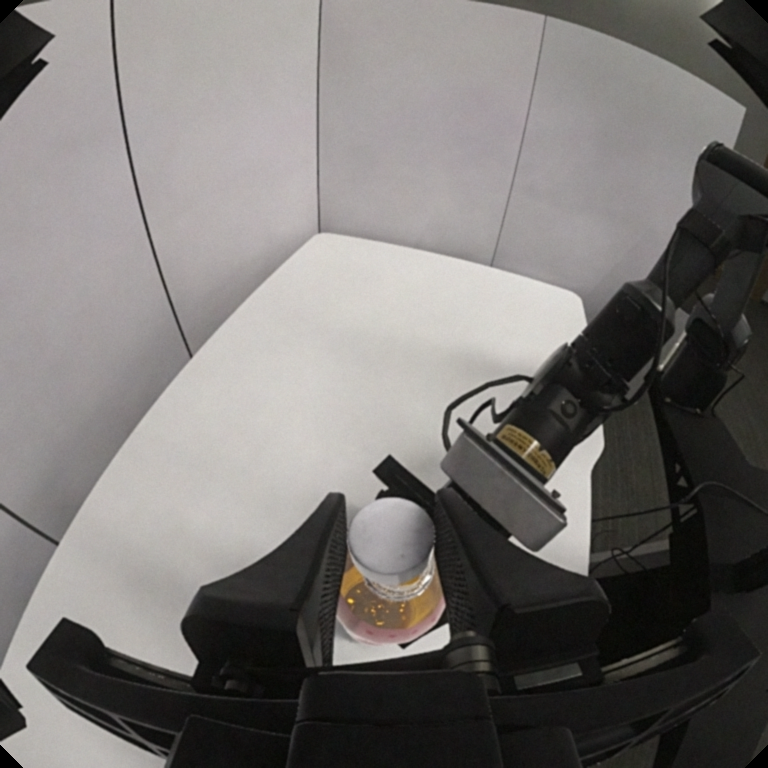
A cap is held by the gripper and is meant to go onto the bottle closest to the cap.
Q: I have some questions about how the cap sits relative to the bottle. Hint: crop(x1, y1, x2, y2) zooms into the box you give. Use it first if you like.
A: crop(300, 430, 480, 610)
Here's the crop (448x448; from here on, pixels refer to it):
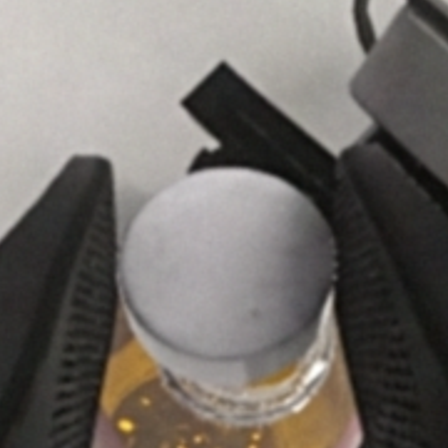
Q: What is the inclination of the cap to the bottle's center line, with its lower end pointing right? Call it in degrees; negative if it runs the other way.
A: +8
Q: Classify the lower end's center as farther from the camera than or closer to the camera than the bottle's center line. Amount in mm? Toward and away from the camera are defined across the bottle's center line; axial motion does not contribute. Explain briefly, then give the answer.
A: Lower end at (228, 292), bottle at (251, 319)
Gap along the axis ≈ 4.8 mm
Pushed straight on, it lands at (225, 300)
Its miss has a component of 10.0 px farther from the camera
Scale that way ≈ 6.17 px/mm
Offset = 10.0 / 6.17 = 1.6 mm
So: 1.6 mm farther
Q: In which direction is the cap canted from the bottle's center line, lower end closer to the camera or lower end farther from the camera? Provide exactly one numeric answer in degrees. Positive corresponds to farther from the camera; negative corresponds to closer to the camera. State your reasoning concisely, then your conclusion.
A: Lower end at (228, 292)
10 mm back along its center line: (226, 264)
If it were straight, that would be at (233, 273)
The difference has a component of 6.1 px farther from the camera
At about 6.73 px/mm, that's 6.1 / 6.73 = 0.9 mm
Its top leans asin(0.9 / 10) = 5° that way, so its lower end points closer to the camera
So: -5
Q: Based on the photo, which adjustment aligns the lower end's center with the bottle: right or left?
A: right
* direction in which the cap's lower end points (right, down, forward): [0.04, 0.76, 0.65]
